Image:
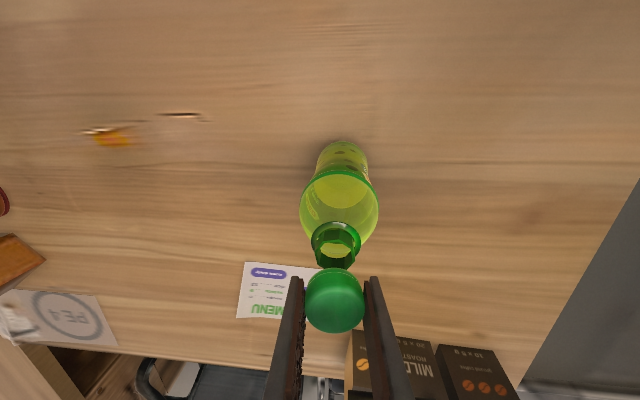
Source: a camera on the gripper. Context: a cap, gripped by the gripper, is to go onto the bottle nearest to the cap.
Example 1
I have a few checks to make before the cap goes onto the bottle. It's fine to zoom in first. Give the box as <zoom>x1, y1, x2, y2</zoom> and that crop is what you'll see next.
<zoom>270, 210, 390, 330</zoom>
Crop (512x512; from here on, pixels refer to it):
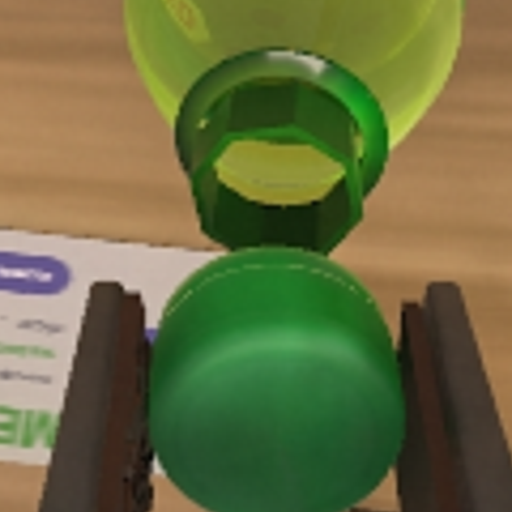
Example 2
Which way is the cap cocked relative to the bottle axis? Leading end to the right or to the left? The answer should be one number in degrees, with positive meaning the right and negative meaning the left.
-5.0
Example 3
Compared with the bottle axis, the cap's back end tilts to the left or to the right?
Right
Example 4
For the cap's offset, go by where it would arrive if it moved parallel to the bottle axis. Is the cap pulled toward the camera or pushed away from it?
pushed
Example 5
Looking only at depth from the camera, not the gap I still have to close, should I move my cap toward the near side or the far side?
Toward the near side.
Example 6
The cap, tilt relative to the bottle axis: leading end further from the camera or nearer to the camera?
Further
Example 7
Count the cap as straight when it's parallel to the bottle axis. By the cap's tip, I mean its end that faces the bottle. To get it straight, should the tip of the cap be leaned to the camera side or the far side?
Lean it 5.1° to the camera side.
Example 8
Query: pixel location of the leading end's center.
(271, 343)
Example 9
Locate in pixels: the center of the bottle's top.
(275, 198)
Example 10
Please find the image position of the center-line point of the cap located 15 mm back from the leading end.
(276, 435)
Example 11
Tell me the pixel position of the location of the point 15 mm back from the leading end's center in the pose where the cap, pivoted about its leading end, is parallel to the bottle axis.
(264, 443)
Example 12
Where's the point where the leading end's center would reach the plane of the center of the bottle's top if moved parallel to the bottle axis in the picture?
(278, 248)
